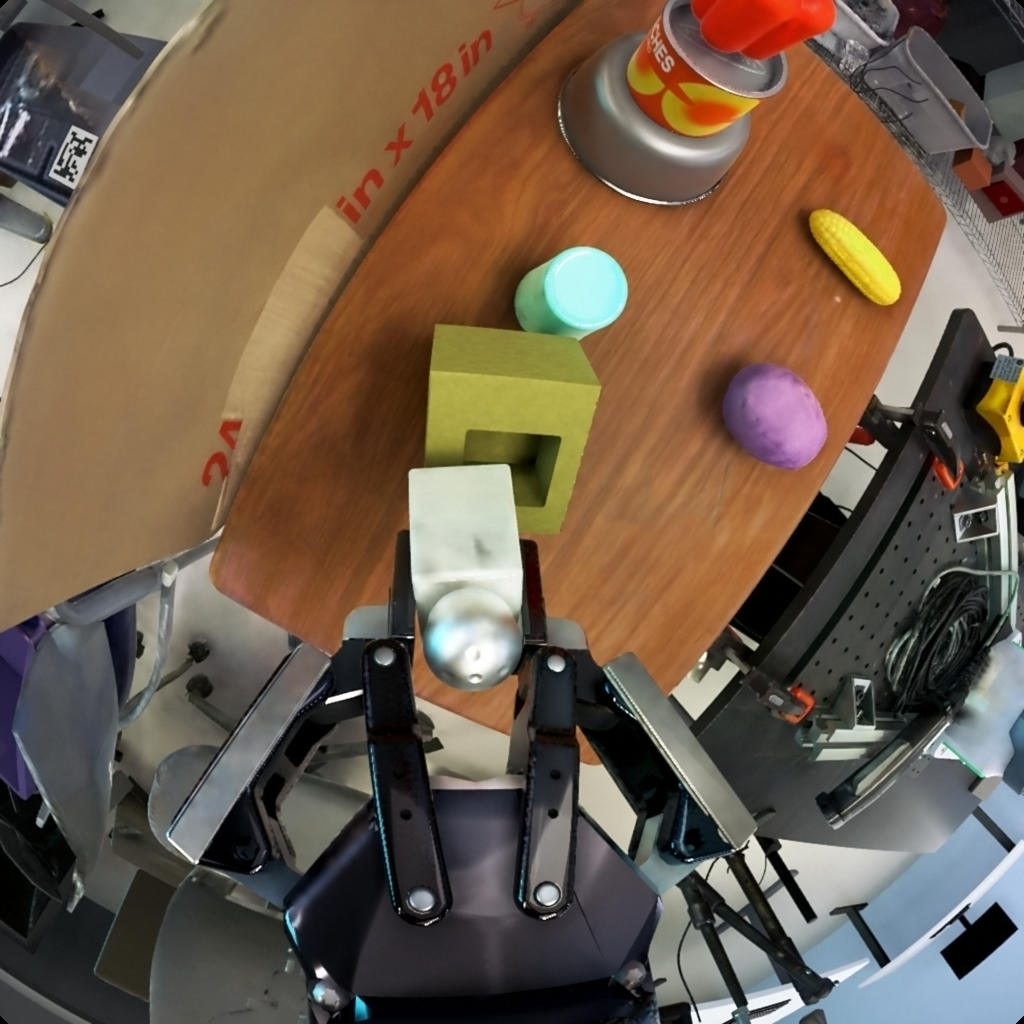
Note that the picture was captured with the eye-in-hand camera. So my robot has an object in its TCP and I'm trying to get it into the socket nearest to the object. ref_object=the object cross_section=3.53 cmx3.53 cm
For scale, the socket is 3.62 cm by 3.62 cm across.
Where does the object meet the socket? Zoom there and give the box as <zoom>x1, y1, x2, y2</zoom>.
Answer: <zoom>280, 350, 720, 790</zoom>
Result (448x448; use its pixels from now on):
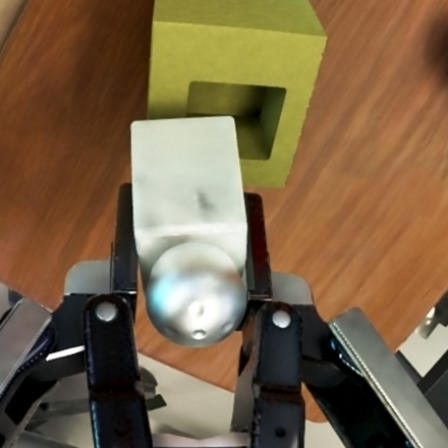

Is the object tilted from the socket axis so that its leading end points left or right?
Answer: Left

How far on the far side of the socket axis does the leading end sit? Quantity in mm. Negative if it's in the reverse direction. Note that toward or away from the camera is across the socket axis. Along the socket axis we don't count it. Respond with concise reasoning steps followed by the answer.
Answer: Leading end at (184, 161), socket at (232, 123)
Gap along the axis ≈ 17.8 mm
Pushed straight in, it lands at (183, 130)
Its miss has a component of 3.5 px to the far side
Scale that way ≈ 2.05 px/mm
Offset = 3.5 / 2.05 = 1.7 mm
Final answer: 1.7

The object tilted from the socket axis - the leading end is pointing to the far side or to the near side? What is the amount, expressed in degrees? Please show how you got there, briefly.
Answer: Leading end at (184, 161)
50 mm back along its center line: (191, 254)
If it were straight, that would be at (187, 276)
The difference has a component of 19.8 px to the near side
At about 2.08 px/mm, that's 19.8 / 2.08 = 9.5 mm
Its tail end leans asin(9.5 / 50) = 11° that way, so its leading end points to the far side
Final answer: Far side, 11 degrees

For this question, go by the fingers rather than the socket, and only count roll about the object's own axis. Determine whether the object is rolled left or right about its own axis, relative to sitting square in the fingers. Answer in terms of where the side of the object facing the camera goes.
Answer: Left

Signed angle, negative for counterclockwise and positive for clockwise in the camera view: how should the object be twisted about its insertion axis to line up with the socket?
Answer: 7°

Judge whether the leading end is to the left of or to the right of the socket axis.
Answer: Left

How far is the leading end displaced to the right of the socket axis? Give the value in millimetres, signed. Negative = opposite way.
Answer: -18.7
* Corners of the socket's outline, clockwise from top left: (189, 80), (287, 87), (269, 160), (181, 156)
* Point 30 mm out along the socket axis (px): (239, 177)
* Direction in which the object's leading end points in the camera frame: [-0.12, -0.52, 0.85]
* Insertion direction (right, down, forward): [-0.09, -0.67, 0.73]
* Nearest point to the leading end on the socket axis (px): (236, 153)
